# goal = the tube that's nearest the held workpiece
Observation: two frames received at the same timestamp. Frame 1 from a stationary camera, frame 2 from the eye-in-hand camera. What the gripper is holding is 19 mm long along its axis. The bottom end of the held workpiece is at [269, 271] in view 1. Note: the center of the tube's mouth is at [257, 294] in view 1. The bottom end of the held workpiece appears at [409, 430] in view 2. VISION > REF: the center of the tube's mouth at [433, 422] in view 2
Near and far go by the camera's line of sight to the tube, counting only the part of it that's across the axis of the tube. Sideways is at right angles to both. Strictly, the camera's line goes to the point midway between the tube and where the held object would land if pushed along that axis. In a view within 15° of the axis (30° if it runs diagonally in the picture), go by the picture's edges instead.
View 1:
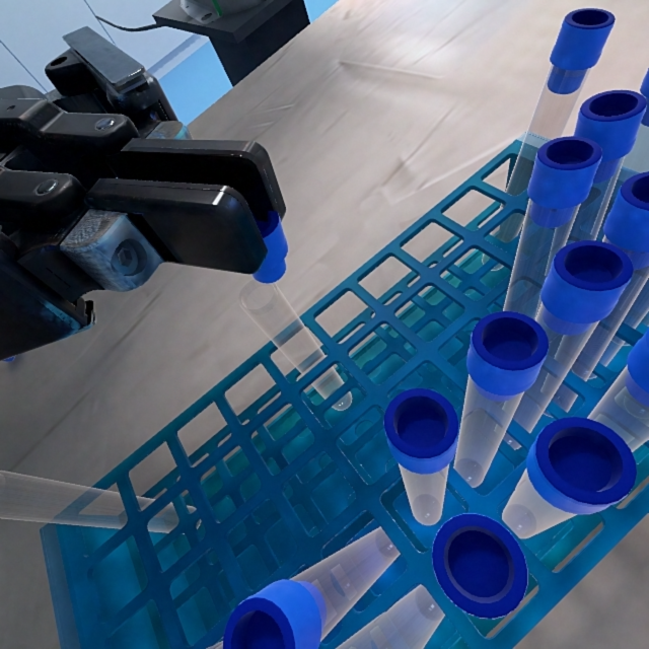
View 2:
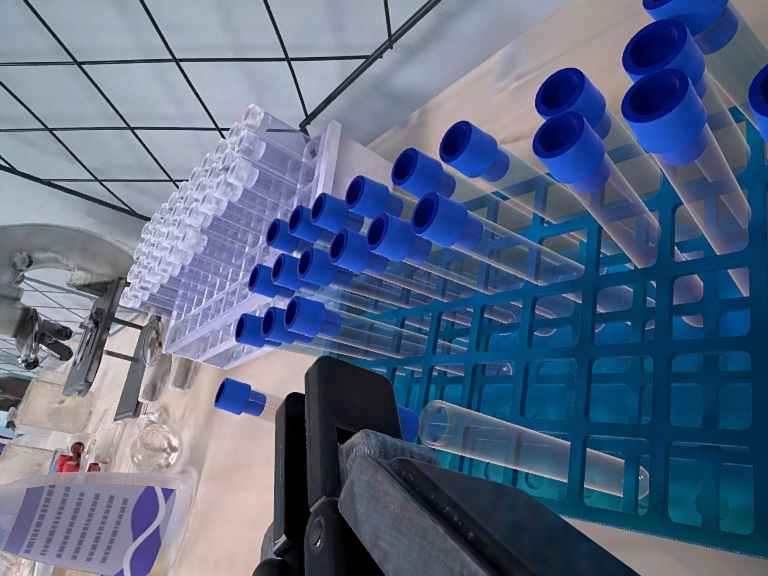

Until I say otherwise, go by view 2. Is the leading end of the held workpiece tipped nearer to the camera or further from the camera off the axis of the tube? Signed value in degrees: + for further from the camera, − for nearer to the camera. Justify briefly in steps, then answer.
If it were straight, the held workpiece would be seen about 50° from end-on
It's seen about 61° from end-on
Its rear end leans 61 - 50 = 11° further from the camera, so its leading end points nearer to the camera
=> -11

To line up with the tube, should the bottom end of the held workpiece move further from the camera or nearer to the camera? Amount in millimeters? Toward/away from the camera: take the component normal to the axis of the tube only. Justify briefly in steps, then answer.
View 2: leading end at [409, 430], tube at [433, 422]
View 1: leading end at [269, 271], tube at [257, 294]
Let g be the gap along the axis, d the offset away from view 2's camera, and s the offset downward in view 2
s ≈ 3.4 mm
In view 2 it looks 5.6 mm out along the axis: 0.74 g + 0.67 d - 0.01 s = 5.6
In view 1 it looks 6.8 mm across the axis (right is positive): 0.99 d + 0.1 s = 6.8
Solving: g = 1.7 mm, d = 6.5 mm
=> nearer, 6.5 mm

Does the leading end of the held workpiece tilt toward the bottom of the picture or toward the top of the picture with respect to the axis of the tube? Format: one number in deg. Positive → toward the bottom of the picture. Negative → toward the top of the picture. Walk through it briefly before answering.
Leading end at [409, 430]
10 mm back along its center line: [376, 418]
If it were straight, that would be at [379, 422]
The difference has a component of 3.2 px toward the top of the picture
At about 4.09 px/mm, that's 3.2 / 4.09 = 0.8 mm
Its rear end leans asin(0.8 / 10) = 5° that way, so its leading end points toward the bottom of the picture
=> 5
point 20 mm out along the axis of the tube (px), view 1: [220, 248]
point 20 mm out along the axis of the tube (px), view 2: [371, 405]
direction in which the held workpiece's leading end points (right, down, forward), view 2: [0.84, 0.40, 0.37]
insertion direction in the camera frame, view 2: [0.77, 0.34, 0.54]
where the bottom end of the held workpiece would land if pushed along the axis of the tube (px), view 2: [414, 431]
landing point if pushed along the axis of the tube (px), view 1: [271, 274]
